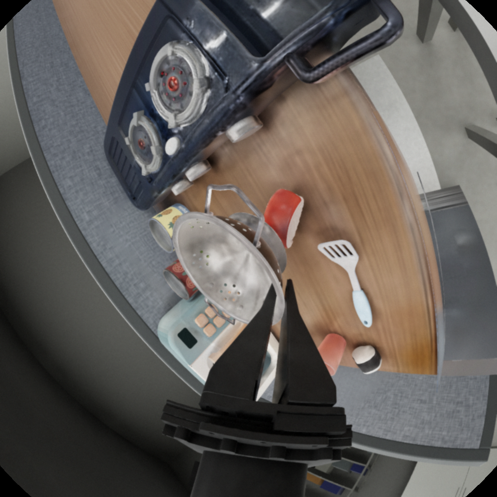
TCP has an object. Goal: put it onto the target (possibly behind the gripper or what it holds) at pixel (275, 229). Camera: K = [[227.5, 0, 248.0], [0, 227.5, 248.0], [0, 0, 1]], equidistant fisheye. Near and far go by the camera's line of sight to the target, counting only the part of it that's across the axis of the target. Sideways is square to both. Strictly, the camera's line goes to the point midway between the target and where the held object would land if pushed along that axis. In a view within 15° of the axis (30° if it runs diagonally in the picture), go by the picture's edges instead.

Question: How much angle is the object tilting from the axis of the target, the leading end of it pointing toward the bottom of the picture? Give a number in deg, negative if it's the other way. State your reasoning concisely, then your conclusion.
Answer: Leading end at (253, 247)
30 mm back along its center line: (228, 270)
If it were straight, that would be at (228, 270)
The difference has a component of 0.1 px toward the bottom of the picture
At about 1.43 px/mm, that's 0.1 / 1.43 = 0.1 mm
Its rear end leans asin(0.1 / 30) = 0° that way
Answer: 0
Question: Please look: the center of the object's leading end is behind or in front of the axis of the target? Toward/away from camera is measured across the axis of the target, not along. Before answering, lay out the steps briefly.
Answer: Leading end at (253, 247), target at (275, 229)
Gap along the axis ≈ 35.1 mm
Pushed straight on, it lands at (276, 225)
Its miss has a component of 3.7 px toward the viewer
Scale that way ≈ 0.8 px/mm
Offset = 3.7 / 0.8 = 4.6 mm
Answer: in front
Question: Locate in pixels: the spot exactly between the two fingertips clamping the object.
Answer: (282, 284)
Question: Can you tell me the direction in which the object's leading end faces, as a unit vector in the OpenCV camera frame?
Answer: [0.59, -0.55, 0.59]
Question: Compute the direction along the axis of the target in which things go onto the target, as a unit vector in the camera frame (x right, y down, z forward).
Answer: [0.59, -0.55, 0.59]
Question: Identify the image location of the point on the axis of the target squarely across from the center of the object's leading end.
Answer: (252, 251)
